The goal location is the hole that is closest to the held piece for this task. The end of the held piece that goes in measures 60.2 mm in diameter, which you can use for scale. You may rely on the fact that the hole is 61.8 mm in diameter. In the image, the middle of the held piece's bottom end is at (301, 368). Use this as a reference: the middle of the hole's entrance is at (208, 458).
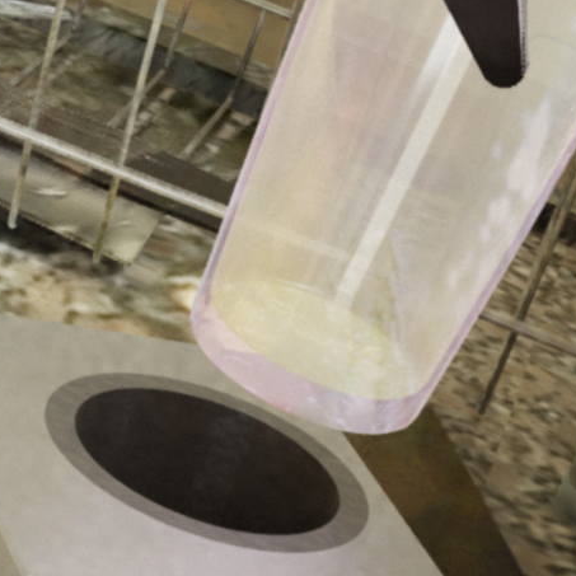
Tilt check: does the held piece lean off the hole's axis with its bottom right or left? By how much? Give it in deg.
4.4° left
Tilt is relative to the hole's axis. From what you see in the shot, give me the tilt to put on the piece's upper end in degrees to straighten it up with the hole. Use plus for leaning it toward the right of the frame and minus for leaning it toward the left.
-4.4°
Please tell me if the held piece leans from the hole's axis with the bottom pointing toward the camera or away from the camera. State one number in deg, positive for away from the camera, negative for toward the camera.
0.2
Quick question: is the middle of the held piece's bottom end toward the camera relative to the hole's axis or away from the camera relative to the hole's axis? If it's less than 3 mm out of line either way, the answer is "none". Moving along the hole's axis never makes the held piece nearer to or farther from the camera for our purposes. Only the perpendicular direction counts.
Away
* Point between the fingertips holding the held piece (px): (512, 93)
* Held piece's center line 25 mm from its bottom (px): (347, 272)
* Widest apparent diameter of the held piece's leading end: 246 px
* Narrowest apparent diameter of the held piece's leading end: 94 px
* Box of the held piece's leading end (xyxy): [187, 301, 413, 438]
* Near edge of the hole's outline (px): (185, 516)
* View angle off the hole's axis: 65.3°
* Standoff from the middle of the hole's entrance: 25.1 mm
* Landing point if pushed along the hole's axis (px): (264, 465)
